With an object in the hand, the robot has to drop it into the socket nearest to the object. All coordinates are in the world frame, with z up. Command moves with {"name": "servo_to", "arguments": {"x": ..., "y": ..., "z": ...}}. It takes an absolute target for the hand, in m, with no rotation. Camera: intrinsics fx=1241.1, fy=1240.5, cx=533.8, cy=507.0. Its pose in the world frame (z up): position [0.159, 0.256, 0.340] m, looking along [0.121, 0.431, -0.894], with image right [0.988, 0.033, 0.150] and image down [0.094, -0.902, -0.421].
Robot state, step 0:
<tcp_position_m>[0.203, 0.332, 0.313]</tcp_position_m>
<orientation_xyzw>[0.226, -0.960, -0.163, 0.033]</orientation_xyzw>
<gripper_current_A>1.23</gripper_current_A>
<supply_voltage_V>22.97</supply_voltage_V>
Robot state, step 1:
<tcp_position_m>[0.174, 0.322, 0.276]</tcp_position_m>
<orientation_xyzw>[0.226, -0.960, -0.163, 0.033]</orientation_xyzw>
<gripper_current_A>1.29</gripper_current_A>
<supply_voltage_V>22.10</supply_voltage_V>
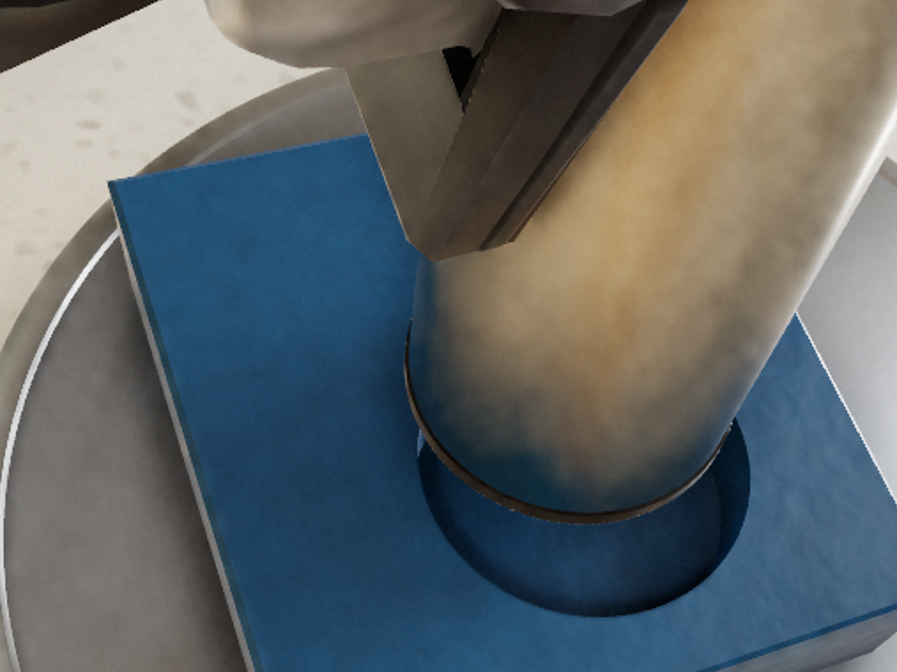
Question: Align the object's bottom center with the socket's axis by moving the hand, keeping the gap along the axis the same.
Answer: {"name": "servo_to", "arguments": {"x": 0.177, "y": 0.318, "z": 0.276}}
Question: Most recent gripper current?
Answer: 1.29 A
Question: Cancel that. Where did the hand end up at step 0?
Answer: [0.203, 0.332, 0.313]
